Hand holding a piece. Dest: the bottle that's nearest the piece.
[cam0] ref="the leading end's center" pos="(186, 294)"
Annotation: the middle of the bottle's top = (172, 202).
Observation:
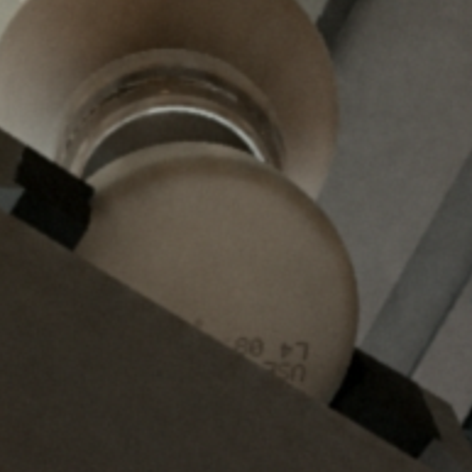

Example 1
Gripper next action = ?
Tilt the piece's tail end 5.2° to the left and 11.5° away from the viewer, pivoting on its leading end. Move the piece 3.9 mm away from the viewer. Then guide it straight on.

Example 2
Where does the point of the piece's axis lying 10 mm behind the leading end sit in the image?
(197, 314)

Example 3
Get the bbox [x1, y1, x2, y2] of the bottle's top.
[67, 101, 278, 297]

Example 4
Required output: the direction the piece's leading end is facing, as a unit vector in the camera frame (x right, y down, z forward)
[-0.06, -0.13, 0.99]

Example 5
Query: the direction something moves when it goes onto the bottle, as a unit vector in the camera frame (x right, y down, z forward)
[-0.01, -0.33, 0.94]

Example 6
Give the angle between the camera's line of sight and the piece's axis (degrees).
15.4

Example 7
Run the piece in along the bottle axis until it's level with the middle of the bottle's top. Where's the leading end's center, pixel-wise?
(168, 179)

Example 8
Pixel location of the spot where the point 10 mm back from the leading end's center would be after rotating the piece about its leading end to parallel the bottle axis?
(192, 331)

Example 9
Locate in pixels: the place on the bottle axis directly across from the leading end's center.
(191, 321)
